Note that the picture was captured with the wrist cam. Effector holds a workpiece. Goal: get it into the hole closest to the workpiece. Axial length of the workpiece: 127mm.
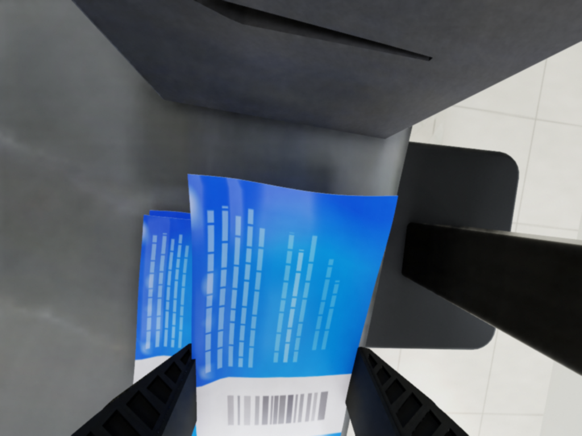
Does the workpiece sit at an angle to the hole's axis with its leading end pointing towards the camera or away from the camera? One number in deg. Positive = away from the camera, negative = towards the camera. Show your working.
Leading end at (302, 183)
50 mm back along its center line: (285, 335)
If it were straight, that would be at (283, 361)
The difference has a component of 22.2 px away from the camera
At about 2.36 px/mm, that's 22.2 / 2.36 = 9.4 mm
Its back end leans asin(9.4 / 50) = 11° that way, so its leading end points towards the camera
Answer: -11

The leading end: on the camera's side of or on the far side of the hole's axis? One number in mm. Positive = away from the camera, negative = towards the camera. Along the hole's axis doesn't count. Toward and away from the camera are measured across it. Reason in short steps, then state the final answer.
Leading end at (302, 183), hole at (319, 35)
Gap along the axis ≈ 33.6 mm
Pushed straight in, it lands at (315, 52)
Its miss has a component of 16.9 px away from the camera
Scale that way ≈ 3.43 px/mm
Offset = 16.9 / 3.43 = 4.9 mm
Answer: 4.9

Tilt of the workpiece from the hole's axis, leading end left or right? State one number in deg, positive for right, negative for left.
0

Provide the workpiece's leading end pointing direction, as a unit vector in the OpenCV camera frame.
[0.10, -0.96, -0.25]
